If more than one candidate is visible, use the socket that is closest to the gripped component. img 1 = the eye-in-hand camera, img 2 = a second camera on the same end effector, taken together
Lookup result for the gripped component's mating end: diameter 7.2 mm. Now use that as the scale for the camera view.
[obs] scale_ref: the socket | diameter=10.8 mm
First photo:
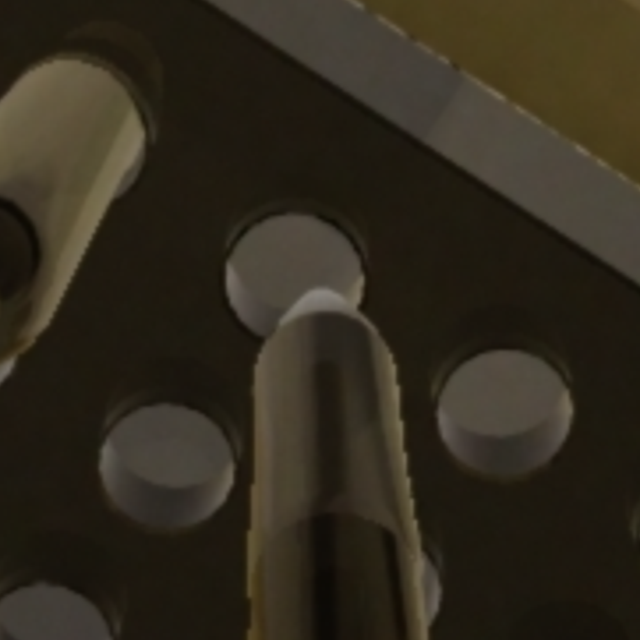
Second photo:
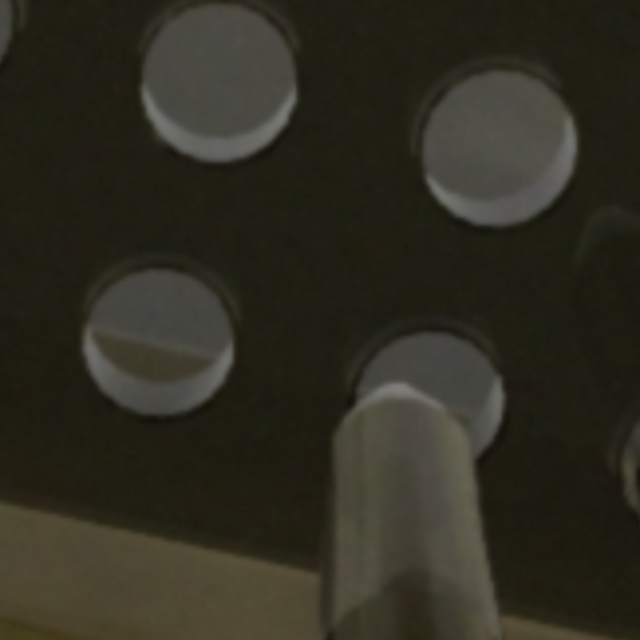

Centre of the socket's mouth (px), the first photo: [294, 281]
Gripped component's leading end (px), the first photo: [321, 307]
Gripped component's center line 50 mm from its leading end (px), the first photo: [334, 559]
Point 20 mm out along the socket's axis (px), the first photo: [290, 359]
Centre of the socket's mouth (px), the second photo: [429, 405]
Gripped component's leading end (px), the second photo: [395, 404]
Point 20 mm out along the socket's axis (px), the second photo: [444, 493]
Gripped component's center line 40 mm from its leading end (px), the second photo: [405, 588]
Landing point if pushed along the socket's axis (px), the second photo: [394, 396]
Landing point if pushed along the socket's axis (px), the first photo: [321, 300]
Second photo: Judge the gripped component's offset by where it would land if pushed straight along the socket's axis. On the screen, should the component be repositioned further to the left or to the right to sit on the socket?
It should be repositioned further to the right.
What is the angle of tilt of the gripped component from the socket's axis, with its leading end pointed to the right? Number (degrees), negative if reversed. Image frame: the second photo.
1
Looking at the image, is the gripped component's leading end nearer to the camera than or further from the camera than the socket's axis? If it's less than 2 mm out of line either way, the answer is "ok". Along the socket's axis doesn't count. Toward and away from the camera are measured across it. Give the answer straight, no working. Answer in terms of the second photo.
ok
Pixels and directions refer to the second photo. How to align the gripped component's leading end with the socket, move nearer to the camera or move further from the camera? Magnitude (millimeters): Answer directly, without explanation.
Further, 1 mm
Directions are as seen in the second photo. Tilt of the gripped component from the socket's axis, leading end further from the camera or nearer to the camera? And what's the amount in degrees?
Further, 1°
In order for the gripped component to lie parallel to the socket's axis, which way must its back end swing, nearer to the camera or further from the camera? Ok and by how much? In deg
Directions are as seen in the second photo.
Further, 1°
